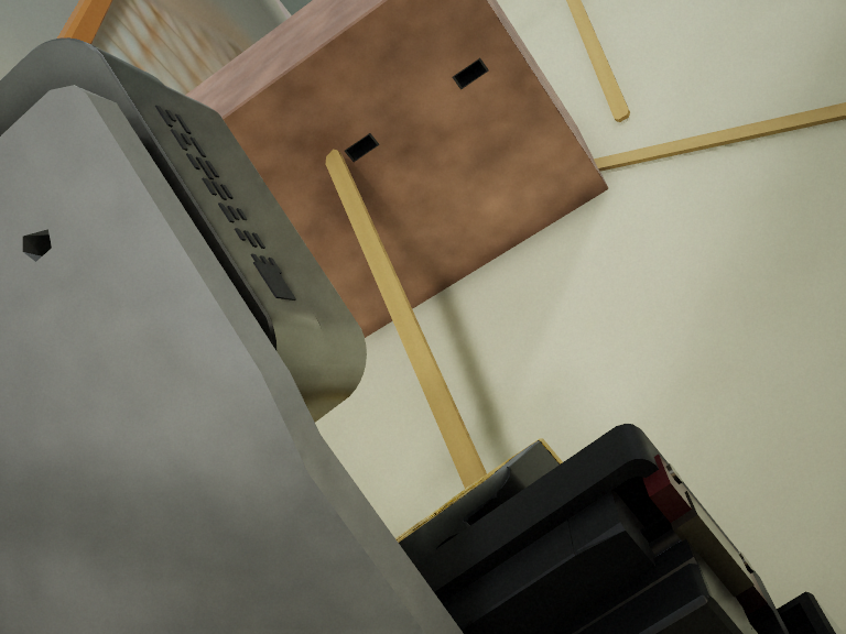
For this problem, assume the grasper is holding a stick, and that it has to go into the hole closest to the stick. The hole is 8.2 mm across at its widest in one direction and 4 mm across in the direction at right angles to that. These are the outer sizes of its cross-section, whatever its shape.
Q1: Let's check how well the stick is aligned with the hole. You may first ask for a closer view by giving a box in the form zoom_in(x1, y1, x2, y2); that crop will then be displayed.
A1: zoom_in(240, 90, 390, 240)
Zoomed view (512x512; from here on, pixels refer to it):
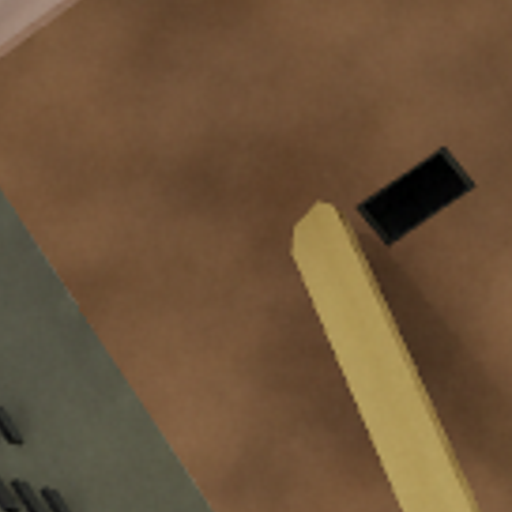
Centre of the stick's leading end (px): (311, 217)
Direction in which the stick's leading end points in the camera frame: [-0.31, -0.68, 0.66]
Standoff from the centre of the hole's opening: 2 mm
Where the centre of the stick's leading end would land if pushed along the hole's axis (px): (311, 205)
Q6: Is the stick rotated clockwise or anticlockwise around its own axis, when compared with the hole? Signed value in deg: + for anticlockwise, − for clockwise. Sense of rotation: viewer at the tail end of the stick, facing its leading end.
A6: 11
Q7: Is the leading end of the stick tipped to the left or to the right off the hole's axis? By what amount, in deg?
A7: Left, 14°
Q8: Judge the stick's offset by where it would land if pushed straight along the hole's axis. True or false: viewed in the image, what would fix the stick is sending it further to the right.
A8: True
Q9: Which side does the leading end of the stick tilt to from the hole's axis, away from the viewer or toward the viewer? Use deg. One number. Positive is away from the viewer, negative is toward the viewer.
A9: -10
